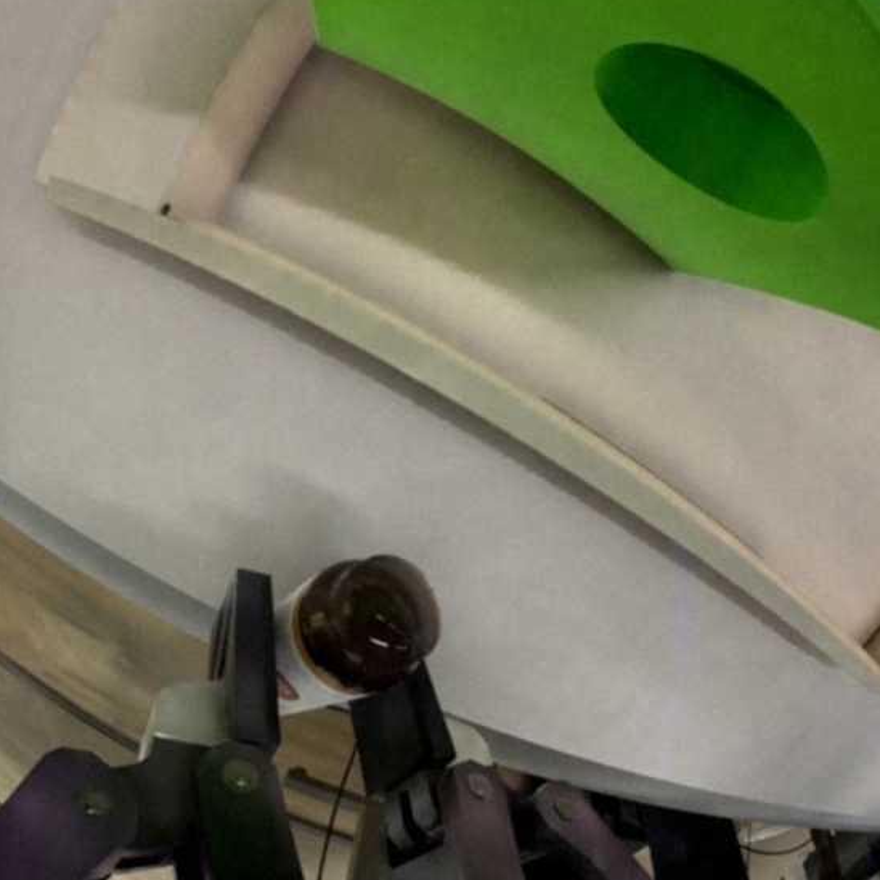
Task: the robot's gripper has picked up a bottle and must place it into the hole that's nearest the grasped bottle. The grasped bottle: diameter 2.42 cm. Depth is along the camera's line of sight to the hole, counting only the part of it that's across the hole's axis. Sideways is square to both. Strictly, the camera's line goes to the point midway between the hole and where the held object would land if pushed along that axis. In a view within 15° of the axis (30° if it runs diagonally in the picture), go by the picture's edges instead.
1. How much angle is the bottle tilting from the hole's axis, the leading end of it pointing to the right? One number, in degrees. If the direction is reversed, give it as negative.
16
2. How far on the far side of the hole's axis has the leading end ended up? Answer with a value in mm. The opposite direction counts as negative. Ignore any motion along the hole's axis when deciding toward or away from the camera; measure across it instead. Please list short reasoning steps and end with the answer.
Leading end at (396, 608), hole at (709, 138)
Gap along the axis ≈ 76.3 mm
Pushed straight in, it lands at (680, 164)
Its miss has a component of 37.5 px further from the camera
Scale that way ≈ 3.53 px/mm
Offset = 37.5 / 3.53 = 10.6 mm
So: 10.6
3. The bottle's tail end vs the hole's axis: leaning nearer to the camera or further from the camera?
further
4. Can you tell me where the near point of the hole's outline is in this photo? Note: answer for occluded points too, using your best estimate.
(744, 74)
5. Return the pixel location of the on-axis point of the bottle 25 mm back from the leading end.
(328, 642)
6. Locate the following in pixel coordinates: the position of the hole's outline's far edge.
(684, 181)
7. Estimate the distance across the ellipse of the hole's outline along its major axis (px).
268
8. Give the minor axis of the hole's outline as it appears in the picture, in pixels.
121
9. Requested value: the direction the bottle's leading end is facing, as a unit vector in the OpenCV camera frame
[0.51, -0.46, -0.73]
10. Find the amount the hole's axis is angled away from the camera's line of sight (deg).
59
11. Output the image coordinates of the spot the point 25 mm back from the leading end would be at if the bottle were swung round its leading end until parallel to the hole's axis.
(330, 696)
